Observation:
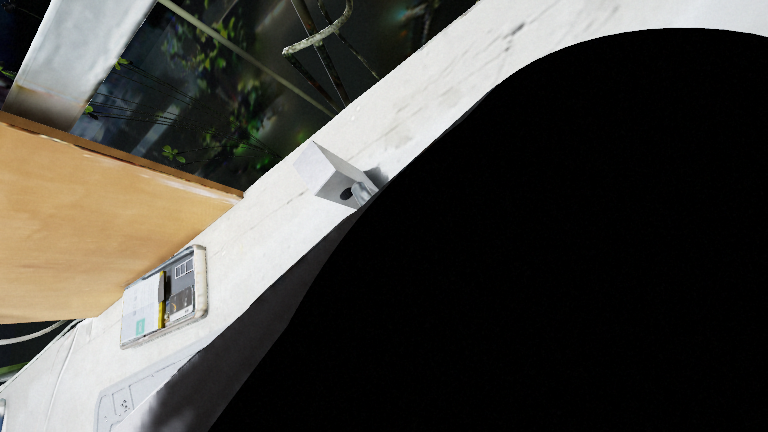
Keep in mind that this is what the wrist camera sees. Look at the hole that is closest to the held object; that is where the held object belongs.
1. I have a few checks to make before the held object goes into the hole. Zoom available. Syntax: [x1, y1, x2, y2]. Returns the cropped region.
[310, 130, 410, 230]
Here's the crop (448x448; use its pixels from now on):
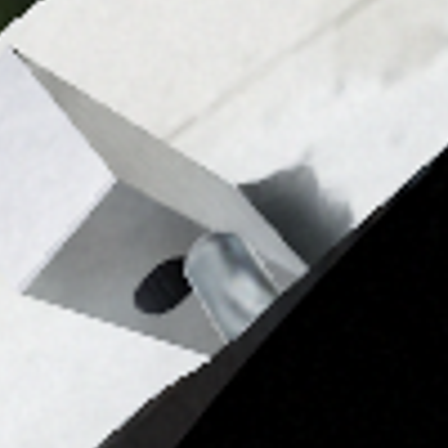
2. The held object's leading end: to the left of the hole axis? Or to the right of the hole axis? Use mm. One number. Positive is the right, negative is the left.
7.5
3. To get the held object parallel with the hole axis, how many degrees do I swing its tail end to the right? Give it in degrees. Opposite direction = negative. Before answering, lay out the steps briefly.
Leading end at (212, 250)
10 mm back along its center line: (244, 302)
If it were straight, that would be at (254, 302)
The difference has a component of 8.7 px to the left
At about 8.11 px/mm, that's 8.7 / 8.11 = 1.1 mm
Its tail end leans asin(1.1 / 10) = 6° that way, so its leading end points to the right
So: 6
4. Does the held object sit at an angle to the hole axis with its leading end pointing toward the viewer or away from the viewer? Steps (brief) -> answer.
If it were straight, the held object would be seen about 55° from end-on
It's seen about 47° from end-on
Its tail end leans 55 - 47 = 8° toward the viewer, so its leading end points away from the viewer
So: away
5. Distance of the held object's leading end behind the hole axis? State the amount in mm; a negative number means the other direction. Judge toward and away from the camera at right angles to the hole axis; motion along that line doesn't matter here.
-7.7
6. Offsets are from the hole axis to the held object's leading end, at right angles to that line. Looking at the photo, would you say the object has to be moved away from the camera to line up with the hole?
Yes
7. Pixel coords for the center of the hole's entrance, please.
(167, 286)
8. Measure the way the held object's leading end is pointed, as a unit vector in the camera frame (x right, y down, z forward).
[-0.46, -0.71, 0.54]
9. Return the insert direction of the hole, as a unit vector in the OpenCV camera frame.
[-0.58, -0.70, 0.43]
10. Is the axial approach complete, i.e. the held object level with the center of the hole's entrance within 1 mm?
no
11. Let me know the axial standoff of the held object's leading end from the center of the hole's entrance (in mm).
5.3
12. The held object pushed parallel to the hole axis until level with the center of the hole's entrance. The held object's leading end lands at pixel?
(190, 224)
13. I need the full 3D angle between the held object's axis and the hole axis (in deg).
10
